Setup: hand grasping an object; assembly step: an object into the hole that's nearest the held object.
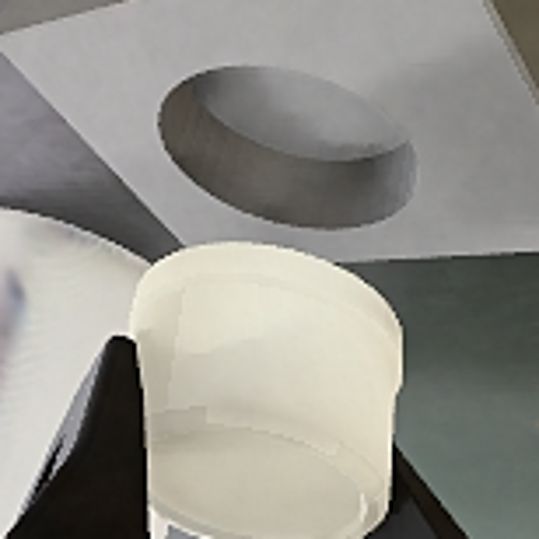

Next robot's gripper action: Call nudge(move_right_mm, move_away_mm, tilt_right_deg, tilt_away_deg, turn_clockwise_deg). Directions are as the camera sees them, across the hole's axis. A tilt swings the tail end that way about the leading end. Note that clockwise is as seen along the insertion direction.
nudge(-3.5, -2.1, -6, 9, 0)
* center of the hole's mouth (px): (283, 154)
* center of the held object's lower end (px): (265, 324)
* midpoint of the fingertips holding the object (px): (234, 416)
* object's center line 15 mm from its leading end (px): (255, 417)
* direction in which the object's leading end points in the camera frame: [0.19, -0.65, 0.73]
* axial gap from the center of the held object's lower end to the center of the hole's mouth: 29 mm
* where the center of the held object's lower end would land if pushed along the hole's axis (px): (303, 166)
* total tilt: 11°
